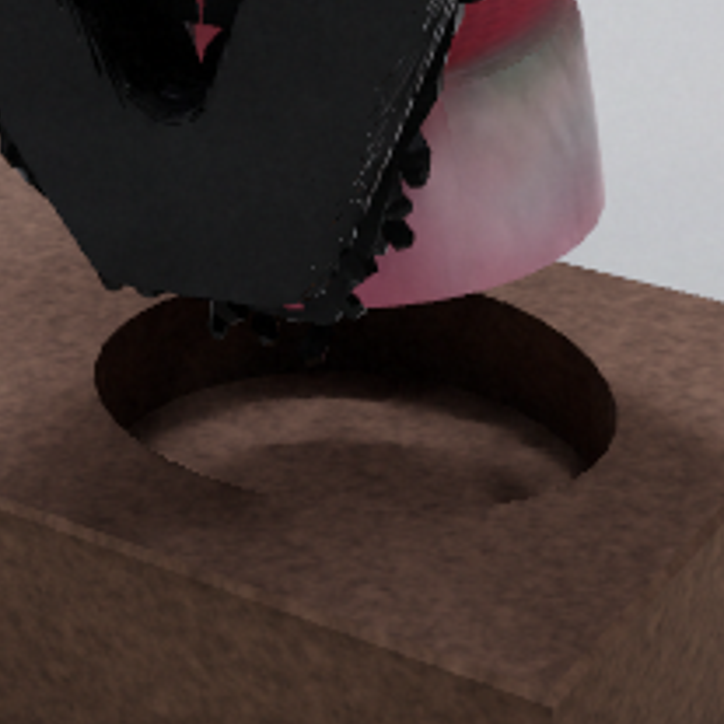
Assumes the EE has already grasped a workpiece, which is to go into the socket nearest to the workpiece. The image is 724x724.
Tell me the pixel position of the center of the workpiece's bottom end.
(347, 195)

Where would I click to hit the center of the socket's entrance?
(355, 380)

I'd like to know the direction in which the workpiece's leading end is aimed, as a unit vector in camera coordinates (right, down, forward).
[0.22, 0.88, 0.42]

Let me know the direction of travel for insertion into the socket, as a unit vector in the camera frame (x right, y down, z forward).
[0.09, 0.90, 0.42]

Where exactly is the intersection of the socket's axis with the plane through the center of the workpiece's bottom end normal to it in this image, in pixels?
(348, 197)

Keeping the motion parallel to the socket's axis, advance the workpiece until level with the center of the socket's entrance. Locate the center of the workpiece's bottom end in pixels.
(353, 377)

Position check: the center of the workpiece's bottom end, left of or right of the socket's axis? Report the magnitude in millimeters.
left, 0.1 mm

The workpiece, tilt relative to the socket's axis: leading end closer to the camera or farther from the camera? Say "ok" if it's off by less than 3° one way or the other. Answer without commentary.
ok

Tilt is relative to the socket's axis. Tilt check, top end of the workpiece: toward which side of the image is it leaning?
Left

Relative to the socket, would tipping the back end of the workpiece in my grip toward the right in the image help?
Yes
